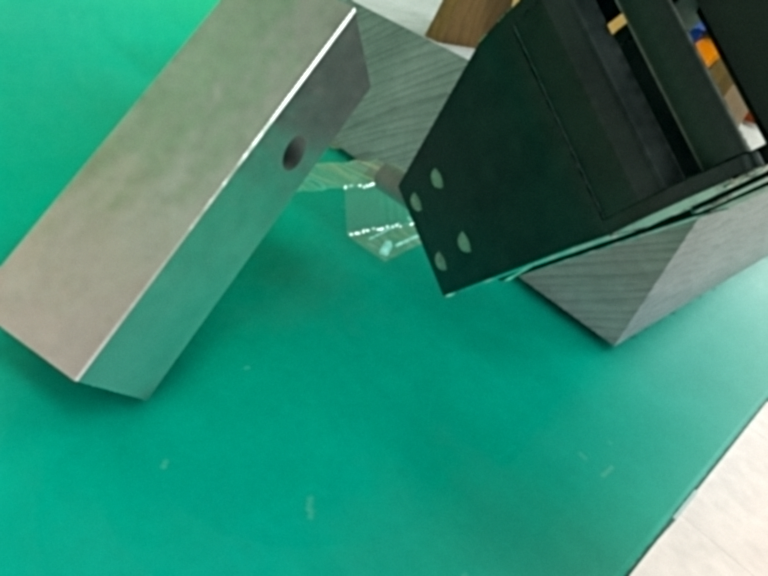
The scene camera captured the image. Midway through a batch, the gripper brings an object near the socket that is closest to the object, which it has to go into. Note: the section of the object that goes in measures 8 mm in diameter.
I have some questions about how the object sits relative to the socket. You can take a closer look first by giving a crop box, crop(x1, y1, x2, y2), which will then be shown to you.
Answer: crop(250, 50, 450, 250)
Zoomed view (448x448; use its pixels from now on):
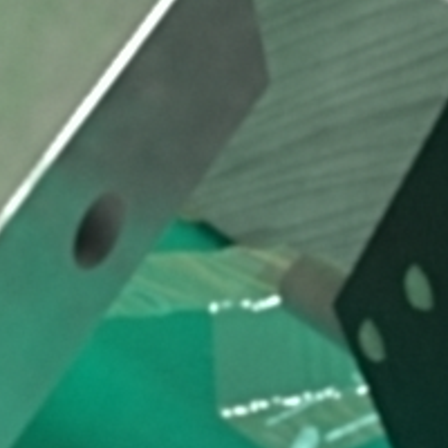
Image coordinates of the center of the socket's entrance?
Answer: (99, 231)
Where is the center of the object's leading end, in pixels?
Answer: (303, 283)
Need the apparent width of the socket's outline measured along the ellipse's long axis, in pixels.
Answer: 86 px
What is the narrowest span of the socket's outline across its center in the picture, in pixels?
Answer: 42 px
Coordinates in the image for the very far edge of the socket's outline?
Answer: (118, 239)
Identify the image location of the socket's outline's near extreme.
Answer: (79, 221)
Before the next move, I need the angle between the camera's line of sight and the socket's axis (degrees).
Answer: 61°
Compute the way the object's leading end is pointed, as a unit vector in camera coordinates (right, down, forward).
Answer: [-0.62, -0.52, 0.59]
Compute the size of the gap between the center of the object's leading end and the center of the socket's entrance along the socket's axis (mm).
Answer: 26.8 mm
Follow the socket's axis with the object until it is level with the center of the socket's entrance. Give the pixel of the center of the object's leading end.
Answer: (118, 189)
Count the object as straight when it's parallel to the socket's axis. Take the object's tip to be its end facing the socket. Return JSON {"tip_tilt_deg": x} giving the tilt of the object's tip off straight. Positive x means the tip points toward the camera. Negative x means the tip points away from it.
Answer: {"tip_tilt_deg": -23}
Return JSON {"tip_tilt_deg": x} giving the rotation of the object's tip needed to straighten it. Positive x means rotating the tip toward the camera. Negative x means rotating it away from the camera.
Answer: {"tip_tilt_deg": 23}
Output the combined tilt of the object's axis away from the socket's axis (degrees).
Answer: 23°
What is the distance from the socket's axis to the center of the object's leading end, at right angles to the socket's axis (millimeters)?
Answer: 5.5 mm
